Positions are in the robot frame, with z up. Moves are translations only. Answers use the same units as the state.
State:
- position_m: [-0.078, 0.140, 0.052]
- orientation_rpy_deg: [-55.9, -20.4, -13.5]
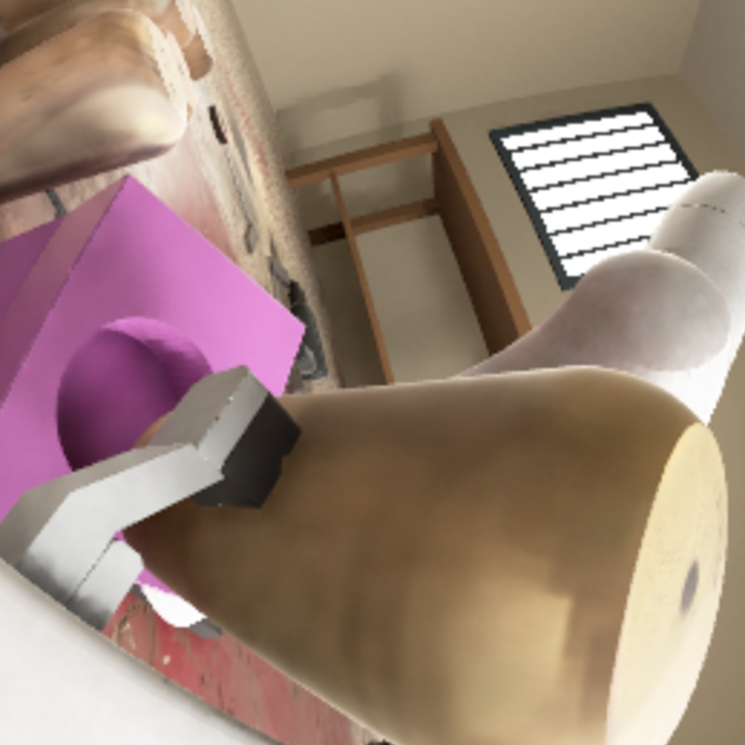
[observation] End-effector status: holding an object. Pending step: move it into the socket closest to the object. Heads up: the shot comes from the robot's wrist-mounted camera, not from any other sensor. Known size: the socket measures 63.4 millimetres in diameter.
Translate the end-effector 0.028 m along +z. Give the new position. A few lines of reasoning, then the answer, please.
Now at [-0.078, 0.140, 0.052]
Move by [0.000, 0.000, 0.028]
x: -0.078 + 0.000 = -0.078
y: 0.140 + 0.000 = 0.140
z: 0.052 + 0.028 = 0.080
Answer: [-0.078, 0.140, 0.080]
